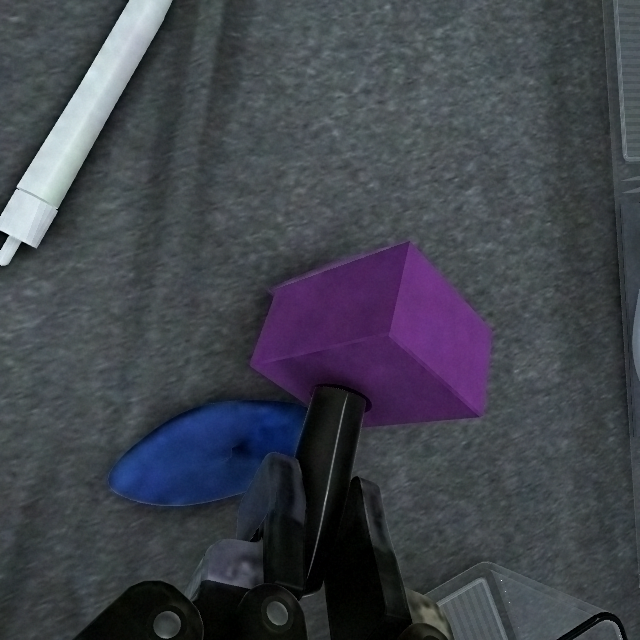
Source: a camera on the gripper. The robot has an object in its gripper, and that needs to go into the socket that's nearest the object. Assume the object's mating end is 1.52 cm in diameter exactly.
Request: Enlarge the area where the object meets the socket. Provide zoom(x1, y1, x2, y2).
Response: zoom(140, 340, 430, 630)
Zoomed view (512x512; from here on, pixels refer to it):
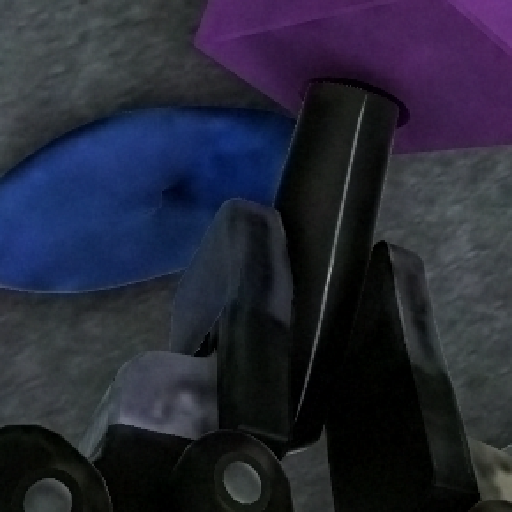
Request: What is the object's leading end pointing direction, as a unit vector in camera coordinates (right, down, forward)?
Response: [0.25, -0.91, 0.31]
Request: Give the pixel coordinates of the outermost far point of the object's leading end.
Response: [351, 105]
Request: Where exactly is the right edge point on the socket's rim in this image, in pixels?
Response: [409, 119]
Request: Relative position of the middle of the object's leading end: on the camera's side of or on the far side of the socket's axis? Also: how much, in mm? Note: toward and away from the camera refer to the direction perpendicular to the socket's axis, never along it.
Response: camera's side, 6.5 mm
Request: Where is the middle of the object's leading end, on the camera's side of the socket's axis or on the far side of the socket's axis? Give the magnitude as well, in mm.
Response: camera's side, 6.5 mm
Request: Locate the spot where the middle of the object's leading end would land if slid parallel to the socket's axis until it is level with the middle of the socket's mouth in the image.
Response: [356, 87]
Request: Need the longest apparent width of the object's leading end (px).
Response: 95 px
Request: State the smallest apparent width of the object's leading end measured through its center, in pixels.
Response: 19 px
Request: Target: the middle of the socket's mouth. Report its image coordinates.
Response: [353, 104]
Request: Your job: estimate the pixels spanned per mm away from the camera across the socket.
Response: 2.5
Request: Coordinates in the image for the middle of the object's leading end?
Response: [354, 96]
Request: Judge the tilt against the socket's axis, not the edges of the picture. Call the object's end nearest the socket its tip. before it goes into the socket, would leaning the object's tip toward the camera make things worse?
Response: yes
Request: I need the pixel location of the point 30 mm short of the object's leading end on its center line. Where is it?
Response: [302, 299]
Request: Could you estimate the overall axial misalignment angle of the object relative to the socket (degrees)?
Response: 13 degrees
